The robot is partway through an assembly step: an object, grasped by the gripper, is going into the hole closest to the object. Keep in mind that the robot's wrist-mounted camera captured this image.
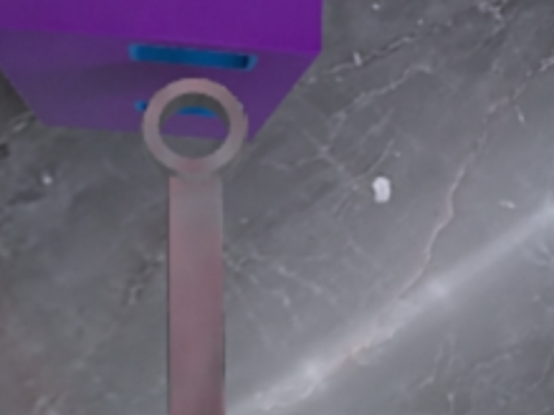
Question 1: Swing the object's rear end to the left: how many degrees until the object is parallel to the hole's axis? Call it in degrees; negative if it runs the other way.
5
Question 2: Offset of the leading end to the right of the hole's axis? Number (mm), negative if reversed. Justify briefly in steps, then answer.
Leading end at (193, 83), hole at (192, 57)
Gap along the axis ≈ 5.4 mm
Pushed straight in, it lands at (196, 52)
Its miss has a component of 3.4 px to the right
Scale that way ≈ 5.99 px/mm
Offset = 3.4 / 5.99 = 0.6 mm
=> 0.6
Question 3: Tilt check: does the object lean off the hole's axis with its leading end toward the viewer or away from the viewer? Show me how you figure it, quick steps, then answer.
If it were straight, the object would be seen about 75° from end-on
It's seen about 65° from end-on
Its rear end leans 75 - 65 = 10° toward the viewer, so its leading end points away from the viewer
=> away
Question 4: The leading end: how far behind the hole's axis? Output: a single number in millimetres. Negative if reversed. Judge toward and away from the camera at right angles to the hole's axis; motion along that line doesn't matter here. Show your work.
Leading end at (193, 83), hole at (192, 57)
Gap along the axis ≈ 5.4 mm
Pushed straight in, it lands at (196, 52)
Its miss has a component of 5.5 px toward the viewer
Scale that way ≈ 1.74 px/mm
Offset = 5.5 / 1.74 = 3.2 mm
=> -3.2
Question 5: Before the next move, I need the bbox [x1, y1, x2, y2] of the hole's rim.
[135, 45, 252, 69]
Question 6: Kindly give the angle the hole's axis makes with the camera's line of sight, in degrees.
73
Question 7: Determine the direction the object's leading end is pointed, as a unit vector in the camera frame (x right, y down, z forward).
[-0.02, -0.95, 0.30]
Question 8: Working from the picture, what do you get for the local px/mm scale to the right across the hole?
5.9
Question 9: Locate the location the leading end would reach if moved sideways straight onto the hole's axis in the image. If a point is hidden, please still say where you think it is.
(189, 88)
